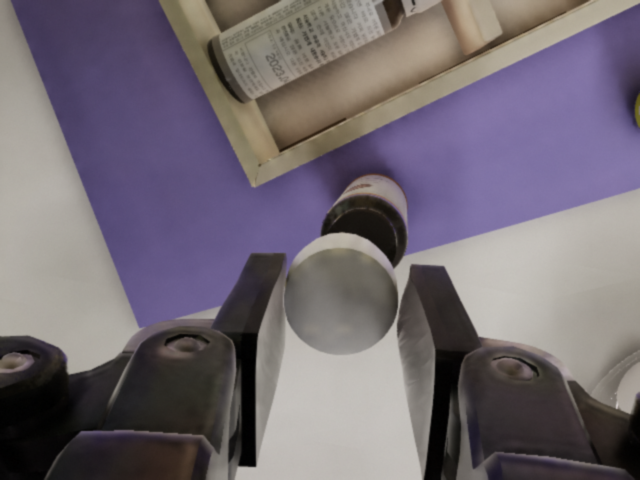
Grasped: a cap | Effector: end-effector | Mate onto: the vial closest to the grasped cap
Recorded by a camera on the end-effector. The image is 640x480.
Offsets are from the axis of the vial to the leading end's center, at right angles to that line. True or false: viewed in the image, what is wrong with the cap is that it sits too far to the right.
False
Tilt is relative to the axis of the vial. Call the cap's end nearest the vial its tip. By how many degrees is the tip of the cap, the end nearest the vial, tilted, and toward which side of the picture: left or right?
5° to the left
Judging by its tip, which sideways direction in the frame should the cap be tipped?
Right
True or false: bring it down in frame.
False
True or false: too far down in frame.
True
